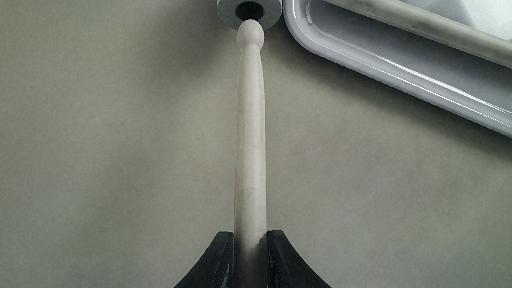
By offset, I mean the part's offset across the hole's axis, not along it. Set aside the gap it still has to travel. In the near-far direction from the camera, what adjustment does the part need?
Move it farther from the camera.
